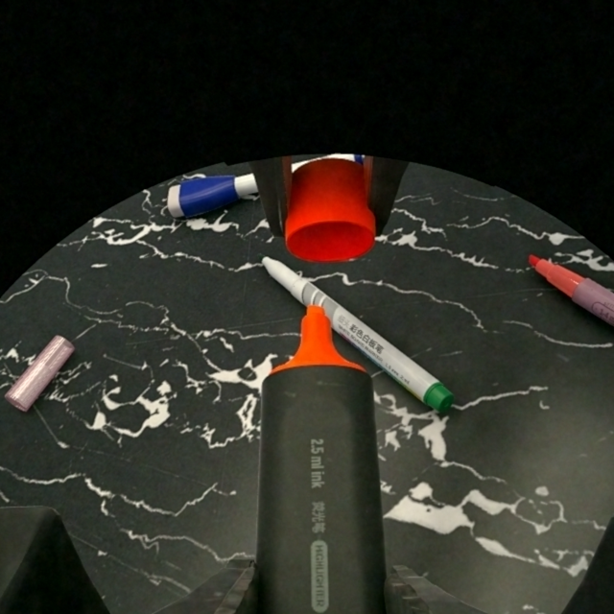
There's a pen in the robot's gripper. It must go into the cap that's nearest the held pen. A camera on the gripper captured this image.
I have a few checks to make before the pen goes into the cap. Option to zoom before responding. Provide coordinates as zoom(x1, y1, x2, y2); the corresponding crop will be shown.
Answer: zoom(200, 160, 460, 420)
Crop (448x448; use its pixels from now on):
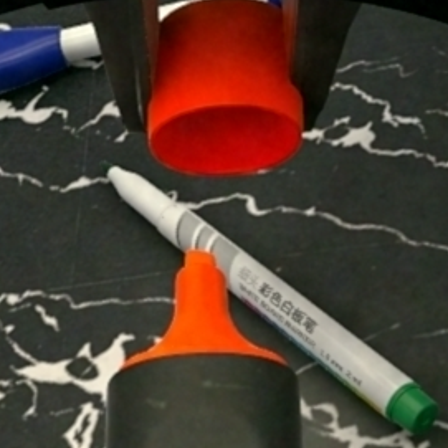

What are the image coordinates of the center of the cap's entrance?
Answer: (225, 141)

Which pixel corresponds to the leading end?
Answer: (200, 249)

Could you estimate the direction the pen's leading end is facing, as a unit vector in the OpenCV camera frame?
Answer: [0.00, -0.73, 0.68]

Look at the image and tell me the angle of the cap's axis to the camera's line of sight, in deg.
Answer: 43 degrees

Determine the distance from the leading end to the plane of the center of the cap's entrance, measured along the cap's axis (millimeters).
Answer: 27.4 mm

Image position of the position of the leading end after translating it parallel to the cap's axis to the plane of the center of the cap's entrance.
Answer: (200, 131)

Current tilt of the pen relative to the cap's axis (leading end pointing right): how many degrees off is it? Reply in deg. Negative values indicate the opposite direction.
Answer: -1

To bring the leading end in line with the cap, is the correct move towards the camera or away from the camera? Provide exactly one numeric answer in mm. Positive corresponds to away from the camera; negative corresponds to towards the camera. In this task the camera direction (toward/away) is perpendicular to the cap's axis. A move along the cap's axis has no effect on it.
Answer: 2.2

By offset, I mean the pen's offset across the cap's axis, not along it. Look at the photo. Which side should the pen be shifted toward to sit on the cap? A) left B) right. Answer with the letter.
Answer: B

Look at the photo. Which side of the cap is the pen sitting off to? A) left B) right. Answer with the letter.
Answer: A
